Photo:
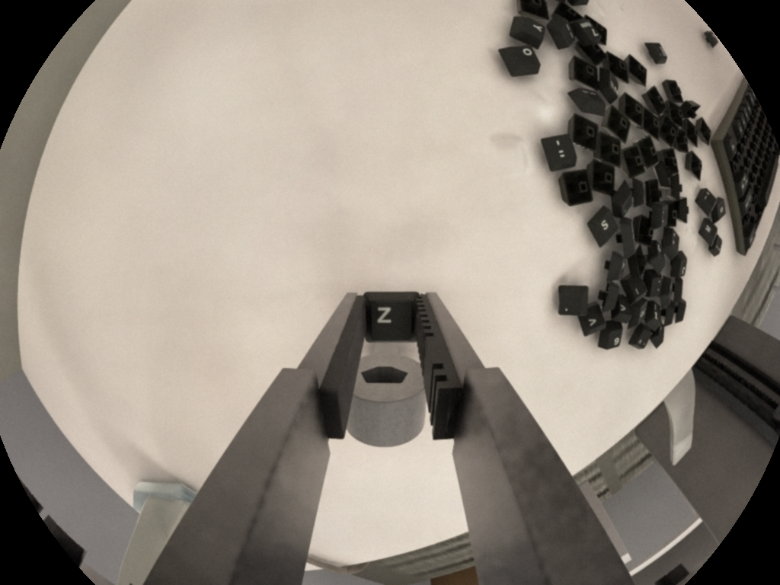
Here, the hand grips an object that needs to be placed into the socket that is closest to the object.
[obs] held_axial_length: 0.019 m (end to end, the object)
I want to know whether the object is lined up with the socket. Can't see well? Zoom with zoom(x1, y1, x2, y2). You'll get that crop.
zoom(280, 270, 470, 460)
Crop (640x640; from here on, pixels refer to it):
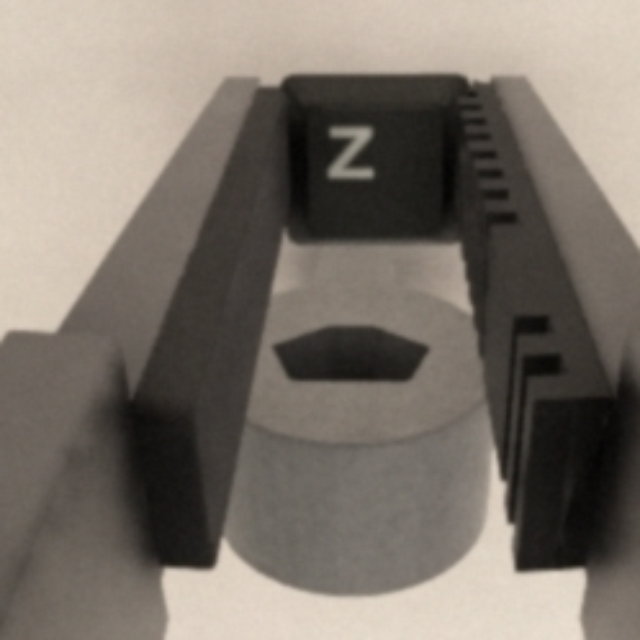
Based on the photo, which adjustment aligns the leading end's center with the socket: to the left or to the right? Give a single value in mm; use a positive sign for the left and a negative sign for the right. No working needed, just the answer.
2.8
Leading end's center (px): (376, 251)
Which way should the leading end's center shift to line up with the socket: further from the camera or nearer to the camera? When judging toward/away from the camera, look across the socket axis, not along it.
Further
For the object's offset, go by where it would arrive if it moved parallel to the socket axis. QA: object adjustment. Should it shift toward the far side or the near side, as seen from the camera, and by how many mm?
Far side, 10.0 mm
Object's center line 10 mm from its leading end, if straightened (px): (376, 160)
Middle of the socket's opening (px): (350, 352)
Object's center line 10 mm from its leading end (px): (375, 160)
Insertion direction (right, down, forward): [-0.01, 0.96, 0.29]
